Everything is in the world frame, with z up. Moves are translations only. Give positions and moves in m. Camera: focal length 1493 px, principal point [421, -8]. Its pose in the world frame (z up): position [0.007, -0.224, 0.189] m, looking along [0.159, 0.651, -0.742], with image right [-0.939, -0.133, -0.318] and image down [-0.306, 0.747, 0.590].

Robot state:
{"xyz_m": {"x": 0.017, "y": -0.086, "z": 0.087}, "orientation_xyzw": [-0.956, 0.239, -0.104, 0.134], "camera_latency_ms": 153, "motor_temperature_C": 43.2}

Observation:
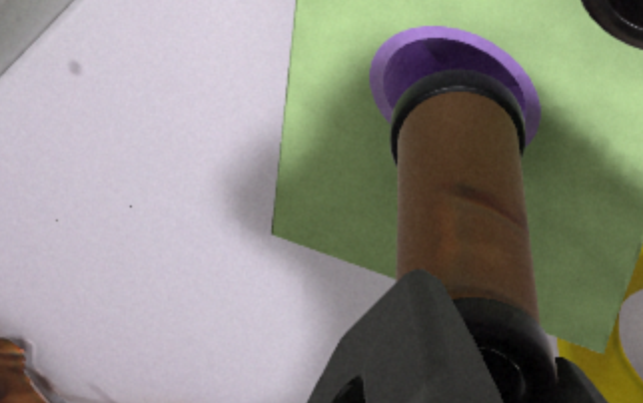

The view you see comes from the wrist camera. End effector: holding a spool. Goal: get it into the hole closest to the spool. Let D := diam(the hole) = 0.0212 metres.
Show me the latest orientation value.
[-0.956, 0.239, -0.104, 0.134]
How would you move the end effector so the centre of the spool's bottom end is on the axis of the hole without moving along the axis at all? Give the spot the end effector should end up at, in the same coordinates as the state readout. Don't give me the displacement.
{"x": 0.019, "y": -0.086, "z": 0.087}
